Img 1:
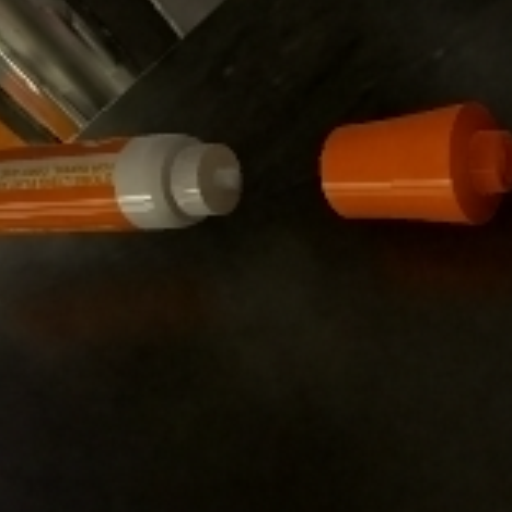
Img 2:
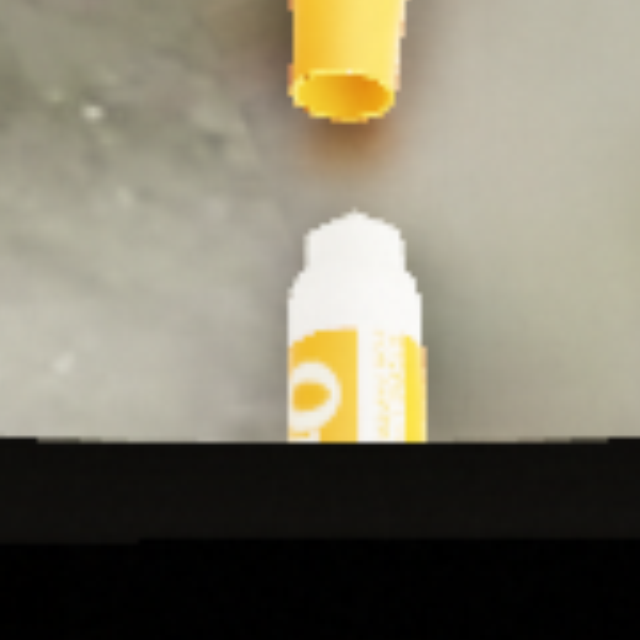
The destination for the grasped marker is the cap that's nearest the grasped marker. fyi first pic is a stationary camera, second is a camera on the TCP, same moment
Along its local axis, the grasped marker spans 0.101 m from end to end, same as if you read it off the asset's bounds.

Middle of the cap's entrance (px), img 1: [348, 171]
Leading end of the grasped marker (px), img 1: [240, 177]
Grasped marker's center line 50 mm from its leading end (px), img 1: [25, 190]
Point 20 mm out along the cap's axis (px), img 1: [253, 178]
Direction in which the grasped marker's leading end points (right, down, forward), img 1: [0.91, -0.04, -0.40]
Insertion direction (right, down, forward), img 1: [0.87, -0.04, -0.50]
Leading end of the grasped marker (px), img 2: [353, 213]
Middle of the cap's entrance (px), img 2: [342, 95]
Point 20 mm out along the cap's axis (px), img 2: [335, 224]
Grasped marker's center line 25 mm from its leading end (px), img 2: [357, 392]
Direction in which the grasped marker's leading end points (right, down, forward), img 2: [0.00, -0.86, 0.50]
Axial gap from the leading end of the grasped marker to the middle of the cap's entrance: 19.6 mm
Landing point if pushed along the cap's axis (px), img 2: [360, 86]
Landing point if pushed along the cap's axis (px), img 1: [334, 171]
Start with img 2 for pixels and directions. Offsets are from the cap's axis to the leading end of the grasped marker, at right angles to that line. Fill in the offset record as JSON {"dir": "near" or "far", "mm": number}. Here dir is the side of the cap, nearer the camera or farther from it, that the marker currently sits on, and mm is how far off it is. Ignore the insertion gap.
{"dir": "near", "mm": 3.0}
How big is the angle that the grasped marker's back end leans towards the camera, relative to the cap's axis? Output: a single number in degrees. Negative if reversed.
5
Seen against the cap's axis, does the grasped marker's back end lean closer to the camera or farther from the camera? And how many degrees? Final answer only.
Closer, 5°
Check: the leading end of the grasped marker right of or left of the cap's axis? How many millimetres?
Right, 2.4 mm
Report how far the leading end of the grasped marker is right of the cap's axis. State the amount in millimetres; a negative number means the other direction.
2.4
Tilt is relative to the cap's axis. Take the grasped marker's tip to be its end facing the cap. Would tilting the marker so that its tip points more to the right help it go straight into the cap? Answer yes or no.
yes
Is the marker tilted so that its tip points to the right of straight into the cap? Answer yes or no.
no
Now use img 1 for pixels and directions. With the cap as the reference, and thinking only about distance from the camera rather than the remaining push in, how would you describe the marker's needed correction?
Further from the camera
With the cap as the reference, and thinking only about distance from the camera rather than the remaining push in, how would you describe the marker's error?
Closer to the camera than the target
